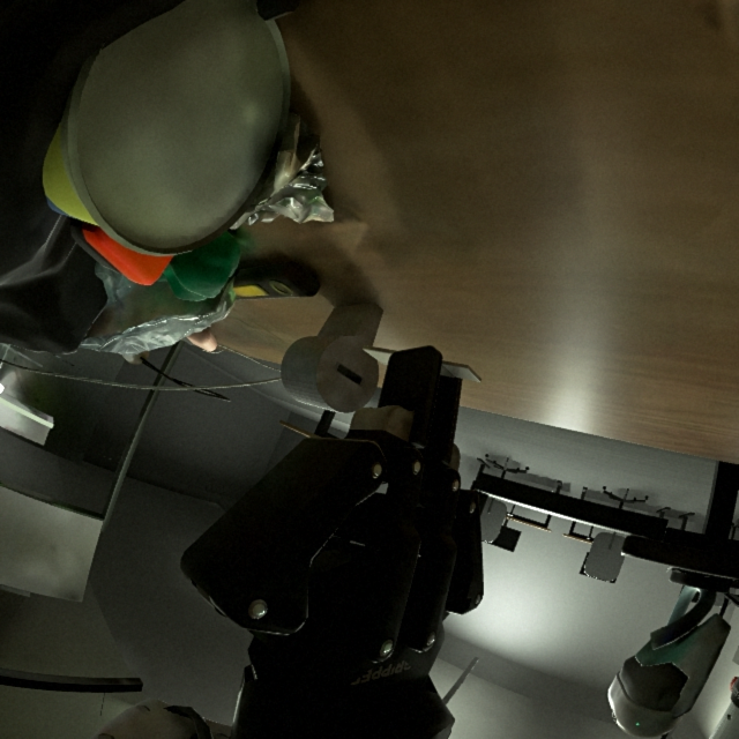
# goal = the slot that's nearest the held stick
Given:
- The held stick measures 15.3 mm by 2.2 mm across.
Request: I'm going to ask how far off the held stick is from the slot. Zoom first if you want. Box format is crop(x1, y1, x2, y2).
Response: crop(300, 260, 490, 450)
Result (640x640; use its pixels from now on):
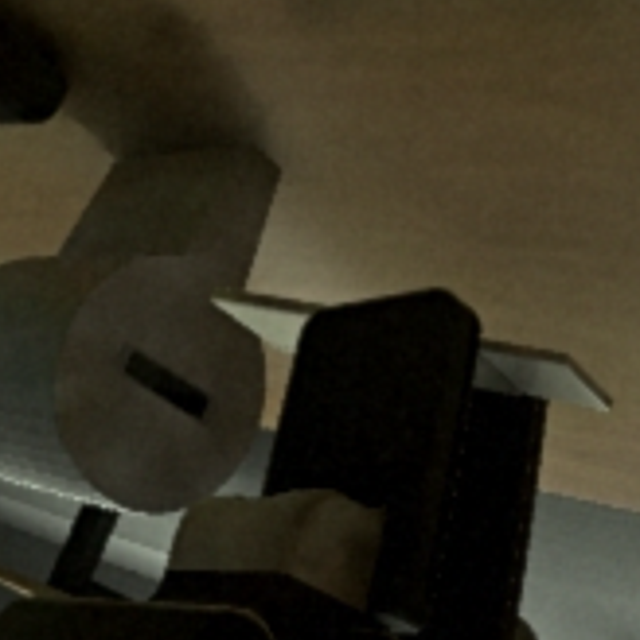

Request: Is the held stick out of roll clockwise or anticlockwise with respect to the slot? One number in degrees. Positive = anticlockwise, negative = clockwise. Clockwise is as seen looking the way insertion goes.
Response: 0

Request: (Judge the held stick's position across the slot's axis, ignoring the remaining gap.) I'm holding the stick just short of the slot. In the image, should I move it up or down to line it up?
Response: down

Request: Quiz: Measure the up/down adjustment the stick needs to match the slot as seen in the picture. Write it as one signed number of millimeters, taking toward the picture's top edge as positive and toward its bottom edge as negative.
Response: -10.8 mm

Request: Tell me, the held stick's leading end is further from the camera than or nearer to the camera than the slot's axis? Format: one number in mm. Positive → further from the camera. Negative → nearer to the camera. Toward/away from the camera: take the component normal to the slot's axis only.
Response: -6.5

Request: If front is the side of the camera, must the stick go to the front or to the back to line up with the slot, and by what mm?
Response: To the back, 6.5 mm.

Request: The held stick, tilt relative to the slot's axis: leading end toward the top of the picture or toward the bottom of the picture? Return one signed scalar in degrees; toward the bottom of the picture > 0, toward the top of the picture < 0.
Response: -5

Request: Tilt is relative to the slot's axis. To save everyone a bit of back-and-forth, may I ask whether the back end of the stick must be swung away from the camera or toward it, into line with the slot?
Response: Toward
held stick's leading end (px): (245, 318)
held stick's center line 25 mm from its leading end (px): (380, 343)
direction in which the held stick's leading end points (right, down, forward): [-0.65, -0.16, 0.75]
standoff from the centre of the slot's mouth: 25.2 mm
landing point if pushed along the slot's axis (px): (139, 314)
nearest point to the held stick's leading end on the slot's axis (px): (274, 398)
